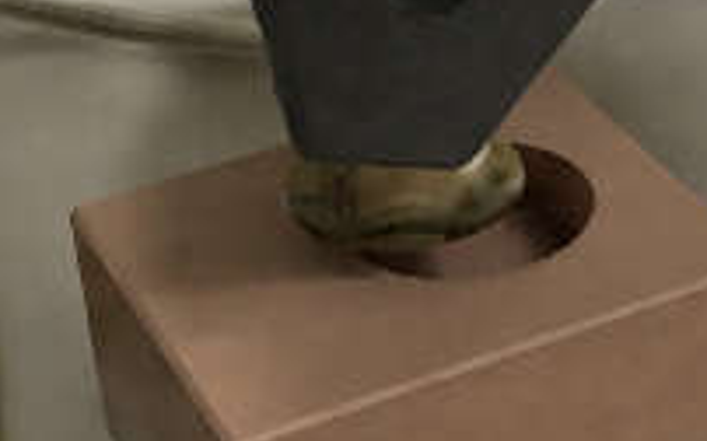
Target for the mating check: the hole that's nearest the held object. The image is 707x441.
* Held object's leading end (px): (404, 186)
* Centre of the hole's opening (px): (465, 206)
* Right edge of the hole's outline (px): (595, 193)
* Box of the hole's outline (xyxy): [334, 140, 595, 279]
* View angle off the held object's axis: 59.0°
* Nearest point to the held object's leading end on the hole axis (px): (462, 179)
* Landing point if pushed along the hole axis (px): (407, 213)

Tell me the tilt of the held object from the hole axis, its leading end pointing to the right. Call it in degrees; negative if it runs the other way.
-1.2

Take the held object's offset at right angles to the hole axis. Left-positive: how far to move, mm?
-5 mm

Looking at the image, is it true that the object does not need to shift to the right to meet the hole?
No
